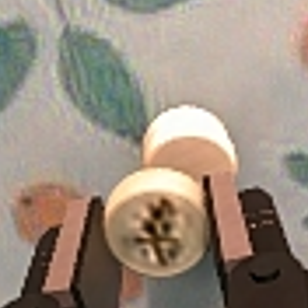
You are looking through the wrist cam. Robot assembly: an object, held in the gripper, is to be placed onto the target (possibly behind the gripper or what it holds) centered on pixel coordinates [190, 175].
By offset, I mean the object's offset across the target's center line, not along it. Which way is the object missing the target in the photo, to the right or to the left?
It's missing it to the left.

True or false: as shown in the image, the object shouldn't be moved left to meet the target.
True

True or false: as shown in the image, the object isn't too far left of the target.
False
